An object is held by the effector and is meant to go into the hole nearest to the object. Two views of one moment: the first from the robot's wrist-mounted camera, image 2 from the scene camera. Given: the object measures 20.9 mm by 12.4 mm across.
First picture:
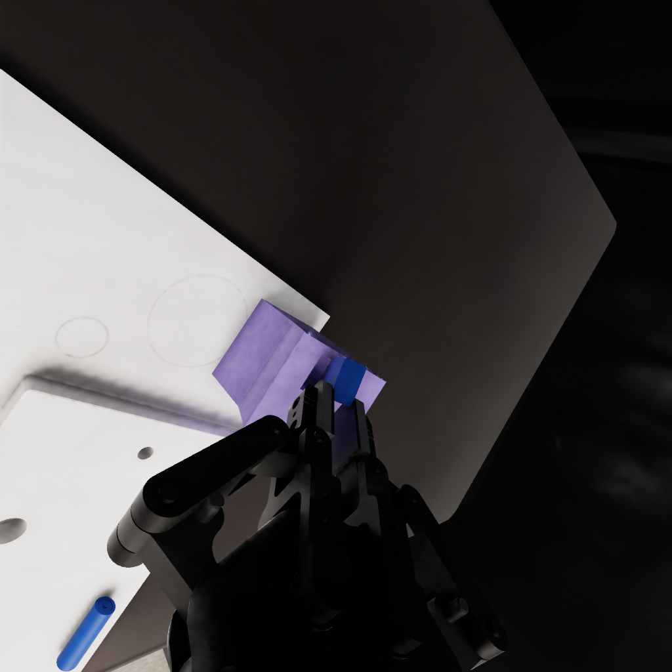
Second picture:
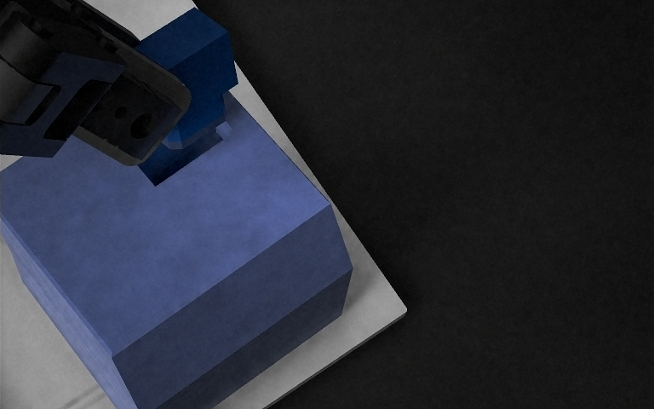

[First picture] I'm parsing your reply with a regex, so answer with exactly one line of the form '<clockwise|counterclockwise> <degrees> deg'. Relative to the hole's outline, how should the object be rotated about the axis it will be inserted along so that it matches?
clockwise 7 deg
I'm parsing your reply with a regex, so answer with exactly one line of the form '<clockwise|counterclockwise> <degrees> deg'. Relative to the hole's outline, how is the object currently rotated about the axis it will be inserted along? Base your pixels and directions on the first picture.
counterclockwise 7 deg
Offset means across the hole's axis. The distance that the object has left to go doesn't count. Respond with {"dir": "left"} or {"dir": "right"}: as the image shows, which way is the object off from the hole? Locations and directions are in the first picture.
{"dir": "right"}
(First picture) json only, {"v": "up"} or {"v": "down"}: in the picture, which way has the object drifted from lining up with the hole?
{"v": "up"}
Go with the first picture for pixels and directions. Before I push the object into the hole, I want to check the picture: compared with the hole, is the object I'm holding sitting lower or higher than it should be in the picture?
higher
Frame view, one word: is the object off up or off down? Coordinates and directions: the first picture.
up
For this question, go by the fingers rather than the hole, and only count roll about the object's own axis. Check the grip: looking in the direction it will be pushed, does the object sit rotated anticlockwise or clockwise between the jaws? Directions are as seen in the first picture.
It sits rotated anticlockwise between the jaws.
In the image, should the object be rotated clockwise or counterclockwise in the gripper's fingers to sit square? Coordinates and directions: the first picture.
clockwise
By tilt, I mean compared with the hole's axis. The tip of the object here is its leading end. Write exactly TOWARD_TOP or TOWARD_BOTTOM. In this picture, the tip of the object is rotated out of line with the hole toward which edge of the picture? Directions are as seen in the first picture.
TOWARD_BOTTOM
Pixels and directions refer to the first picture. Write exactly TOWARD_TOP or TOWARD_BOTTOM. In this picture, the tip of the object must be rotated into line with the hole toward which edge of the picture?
TOWARD_TOP
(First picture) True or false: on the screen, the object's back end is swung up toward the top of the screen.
True
